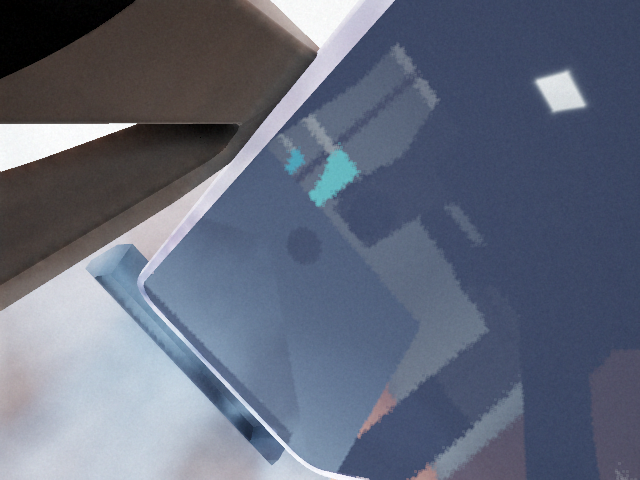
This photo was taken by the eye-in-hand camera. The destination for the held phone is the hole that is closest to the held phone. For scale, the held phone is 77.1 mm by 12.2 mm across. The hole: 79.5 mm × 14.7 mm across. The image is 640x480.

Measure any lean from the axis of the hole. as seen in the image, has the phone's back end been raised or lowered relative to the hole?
it's been lowered.
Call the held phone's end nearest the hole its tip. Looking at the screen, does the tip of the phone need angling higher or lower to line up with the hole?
Lower
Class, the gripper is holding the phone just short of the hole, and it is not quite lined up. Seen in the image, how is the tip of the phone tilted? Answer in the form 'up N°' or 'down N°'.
up 4°
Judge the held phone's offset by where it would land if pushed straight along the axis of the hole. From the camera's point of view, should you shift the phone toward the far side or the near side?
The near side
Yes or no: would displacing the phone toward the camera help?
Yes
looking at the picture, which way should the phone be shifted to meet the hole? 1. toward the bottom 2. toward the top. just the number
2
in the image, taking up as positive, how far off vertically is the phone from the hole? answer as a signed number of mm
-8.4 mm
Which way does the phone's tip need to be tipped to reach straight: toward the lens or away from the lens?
Toward the lens, by 6°.
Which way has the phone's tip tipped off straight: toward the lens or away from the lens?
Away from the lens, by 6°.
